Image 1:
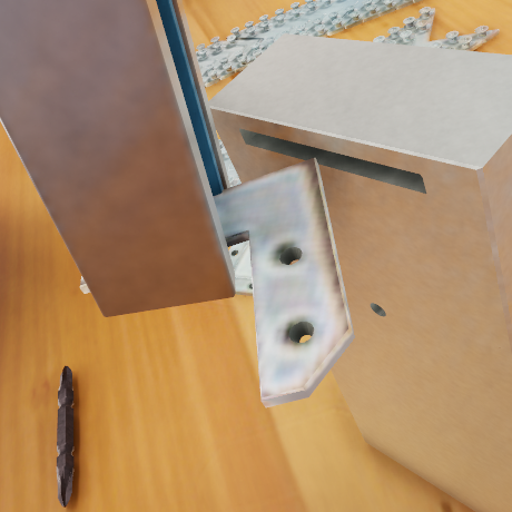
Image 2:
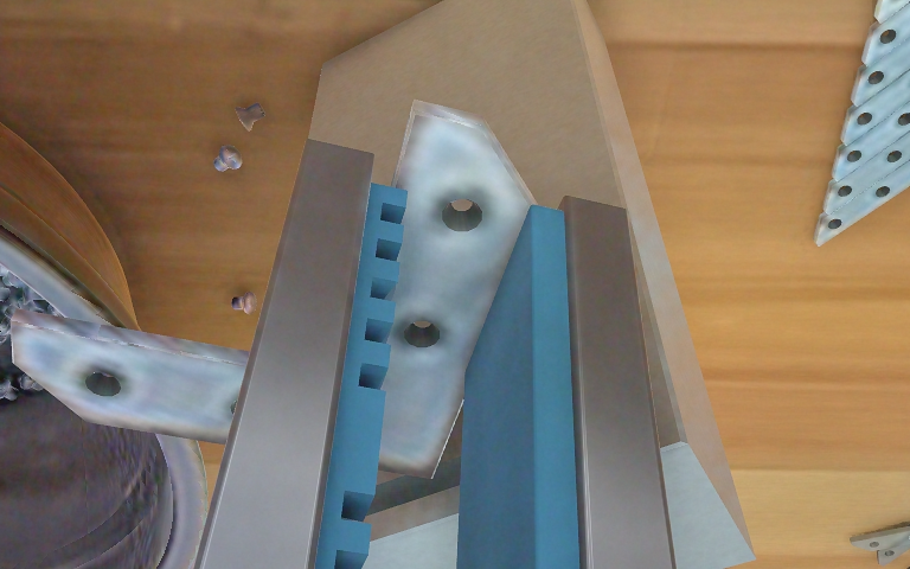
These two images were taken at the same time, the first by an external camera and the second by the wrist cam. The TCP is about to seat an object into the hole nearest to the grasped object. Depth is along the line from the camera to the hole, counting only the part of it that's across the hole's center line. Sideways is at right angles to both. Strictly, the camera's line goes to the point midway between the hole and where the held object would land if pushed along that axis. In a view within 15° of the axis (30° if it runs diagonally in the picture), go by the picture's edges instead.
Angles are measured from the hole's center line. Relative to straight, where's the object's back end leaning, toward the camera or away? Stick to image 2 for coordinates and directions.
It's leaning away from the camera.

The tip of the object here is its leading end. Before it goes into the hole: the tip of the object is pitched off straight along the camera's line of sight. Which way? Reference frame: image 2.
Toward the lens
